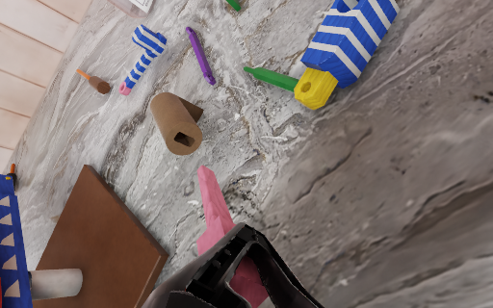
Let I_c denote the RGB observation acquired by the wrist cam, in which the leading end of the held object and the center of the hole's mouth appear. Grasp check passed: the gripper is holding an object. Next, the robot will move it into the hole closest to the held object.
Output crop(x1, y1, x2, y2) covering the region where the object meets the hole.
crop(140, 100, 250, 210)
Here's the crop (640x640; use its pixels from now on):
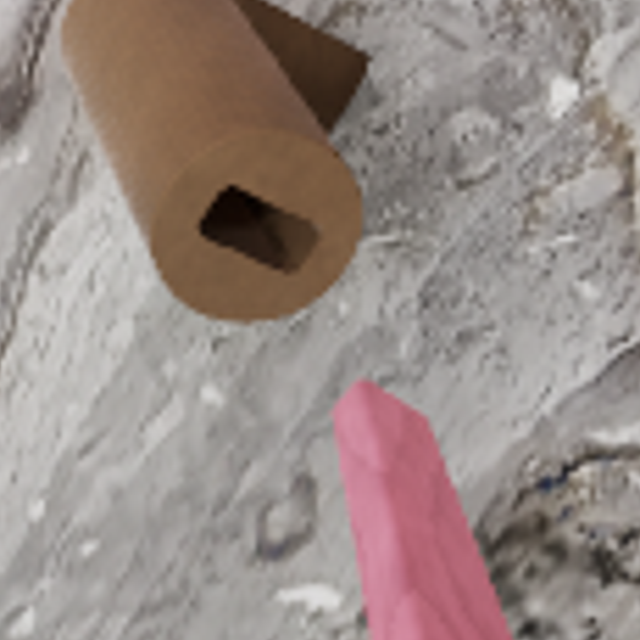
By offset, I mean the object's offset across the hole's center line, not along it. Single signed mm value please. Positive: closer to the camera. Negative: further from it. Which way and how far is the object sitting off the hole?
-7
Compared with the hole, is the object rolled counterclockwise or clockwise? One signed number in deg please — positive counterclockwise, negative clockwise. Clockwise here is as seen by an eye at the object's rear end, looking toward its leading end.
-5
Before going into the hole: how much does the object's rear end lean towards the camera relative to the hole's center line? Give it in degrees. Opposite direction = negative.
+10
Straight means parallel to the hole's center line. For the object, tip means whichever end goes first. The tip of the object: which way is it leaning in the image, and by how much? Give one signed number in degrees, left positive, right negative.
-7°
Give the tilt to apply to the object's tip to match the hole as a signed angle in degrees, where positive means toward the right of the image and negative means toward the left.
-7°
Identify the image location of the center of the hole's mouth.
(260, 231)
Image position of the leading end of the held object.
(379, 415)
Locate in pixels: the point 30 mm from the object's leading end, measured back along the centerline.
(424, 574)
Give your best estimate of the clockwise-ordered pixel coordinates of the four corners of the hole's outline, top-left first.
(225, 182), (326, 229), (294, 277), (193, 232)
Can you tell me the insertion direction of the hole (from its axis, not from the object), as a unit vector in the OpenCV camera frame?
[-0.43, -0.50, 0.75]
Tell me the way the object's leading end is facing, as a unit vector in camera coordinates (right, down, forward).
[-0.26, -0.43, 0.86]
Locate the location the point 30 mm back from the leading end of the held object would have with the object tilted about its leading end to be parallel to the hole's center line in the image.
(481, 590)
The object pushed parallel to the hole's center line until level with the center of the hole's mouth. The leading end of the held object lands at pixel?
(294, 270)
